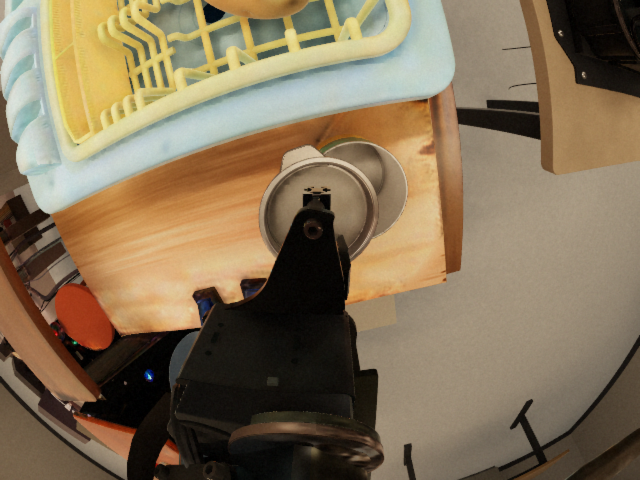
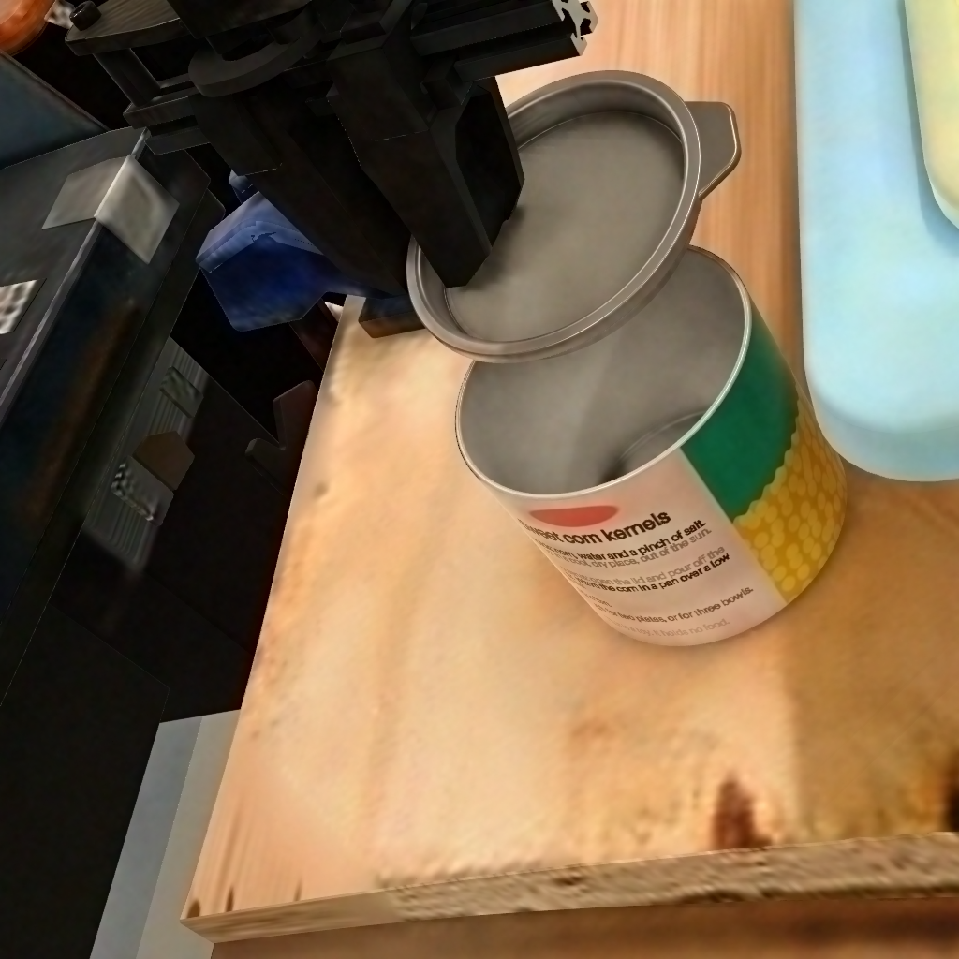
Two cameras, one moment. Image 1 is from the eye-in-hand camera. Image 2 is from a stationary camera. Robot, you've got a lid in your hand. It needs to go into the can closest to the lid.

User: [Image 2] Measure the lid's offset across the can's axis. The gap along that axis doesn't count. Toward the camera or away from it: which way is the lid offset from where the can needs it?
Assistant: Away

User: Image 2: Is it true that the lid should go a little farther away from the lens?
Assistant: No

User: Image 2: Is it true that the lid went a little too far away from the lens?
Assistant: Yes

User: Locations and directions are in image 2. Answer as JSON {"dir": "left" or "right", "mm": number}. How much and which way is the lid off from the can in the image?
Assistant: {"dir": "right", "mm": 9}

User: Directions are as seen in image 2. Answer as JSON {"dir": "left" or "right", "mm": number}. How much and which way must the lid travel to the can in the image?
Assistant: {"dir": "left", "mm": 9}

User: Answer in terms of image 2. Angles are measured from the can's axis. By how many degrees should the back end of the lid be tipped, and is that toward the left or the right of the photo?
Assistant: 6°, toward the right.

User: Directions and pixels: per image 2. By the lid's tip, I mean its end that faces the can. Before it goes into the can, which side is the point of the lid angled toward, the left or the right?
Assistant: It's angled toward the right.

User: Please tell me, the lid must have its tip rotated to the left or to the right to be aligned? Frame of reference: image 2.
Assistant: To the left.

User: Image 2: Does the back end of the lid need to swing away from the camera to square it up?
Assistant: Yes

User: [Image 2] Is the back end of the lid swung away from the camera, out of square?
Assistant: No
